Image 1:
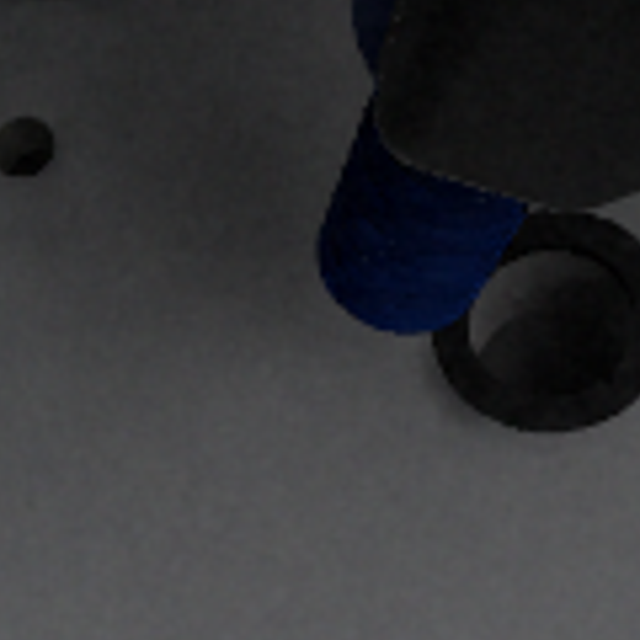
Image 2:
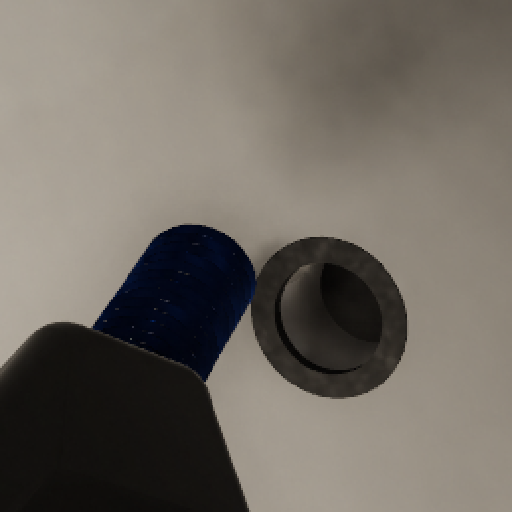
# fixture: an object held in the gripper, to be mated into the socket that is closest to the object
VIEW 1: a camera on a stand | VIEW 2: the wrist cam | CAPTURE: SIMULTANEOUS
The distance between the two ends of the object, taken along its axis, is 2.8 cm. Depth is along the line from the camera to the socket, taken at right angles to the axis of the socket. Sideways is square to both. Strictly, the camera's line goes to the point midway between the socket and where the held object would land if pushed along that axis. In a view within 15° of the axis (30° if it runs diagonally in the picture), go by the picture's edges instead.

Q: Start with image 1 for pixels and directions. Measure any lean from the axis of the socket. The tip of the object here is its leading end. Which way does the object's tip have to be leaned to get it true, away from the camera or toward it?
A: Away

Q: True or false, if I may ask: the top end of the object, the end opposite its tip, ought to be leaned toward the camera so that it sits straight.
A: True

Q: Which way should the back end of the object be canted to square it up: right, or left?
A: It should be canted left.

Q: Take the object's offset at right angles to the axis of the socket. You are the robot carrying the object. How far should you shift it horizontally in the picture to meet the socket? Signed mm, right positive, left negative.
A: +7 mm

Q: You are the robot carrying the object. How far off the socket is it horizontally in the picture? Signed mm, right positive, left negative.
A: -7 mm

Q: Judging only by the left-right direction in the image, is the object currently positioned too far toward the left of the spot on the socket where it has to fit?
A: Yes

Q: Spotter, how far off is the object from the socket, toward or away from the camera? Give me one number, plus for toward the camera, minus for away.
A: +2 mm
